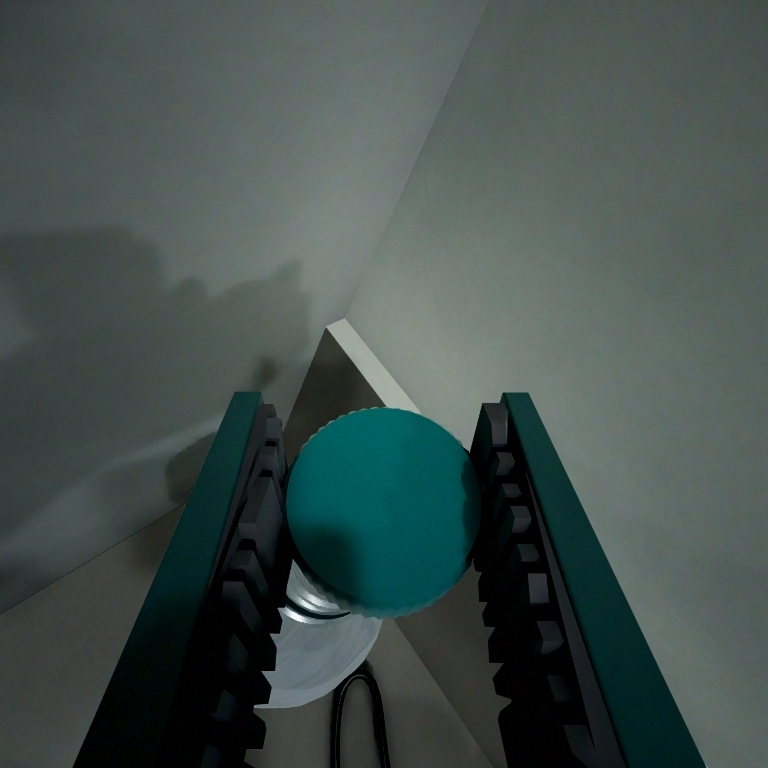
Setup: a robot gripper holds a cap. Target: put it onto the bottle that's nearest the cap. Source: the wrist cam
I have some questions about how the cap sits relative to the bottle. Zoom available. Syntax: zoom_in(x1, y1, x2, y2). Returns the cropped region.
zoom_in(230, 350, 510, 630)
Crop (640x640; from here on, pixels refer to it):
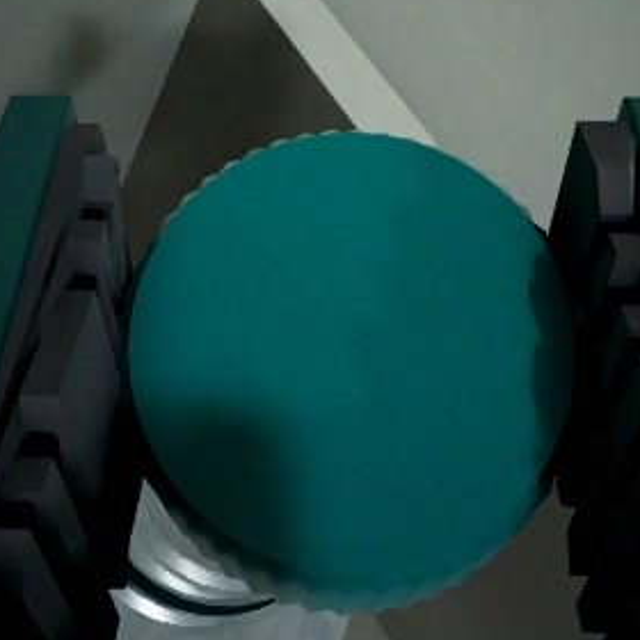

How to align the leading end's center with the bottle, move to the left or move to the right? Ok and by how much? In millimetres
Left, 0.4 mm

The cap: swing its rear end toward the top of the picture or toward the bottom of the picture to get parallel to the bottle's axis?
Down

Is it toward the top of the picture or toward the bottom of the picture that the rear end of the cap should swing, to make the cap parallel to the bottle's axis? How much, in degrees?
Down, 2°

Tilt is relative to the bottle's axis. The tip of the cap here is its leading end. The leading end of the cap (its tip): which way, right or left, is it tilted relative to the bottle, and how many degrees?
Right, 19°
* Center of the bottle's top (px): [255, 435]
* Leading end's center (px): [349, 377]
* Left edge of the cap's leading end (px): [138, 378]
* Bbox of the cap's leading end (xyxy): [138, 188, 558, 617]
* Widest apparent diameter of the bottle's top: 304 px
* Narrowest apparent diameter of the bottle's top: 278 px
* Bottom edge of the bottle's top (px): [247, 600]
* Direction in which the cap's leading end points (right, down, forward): [-0.02, 0.55, 0.84]
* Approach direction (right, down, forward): [-0.35, 0.48, 0.80]
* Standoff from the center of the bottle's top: 25.0 mm
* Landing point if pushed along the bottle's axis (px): [259, 436]
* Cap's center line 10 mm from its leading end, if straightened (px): [400, 343]
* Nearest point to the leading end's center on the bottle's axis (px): [344, 376]
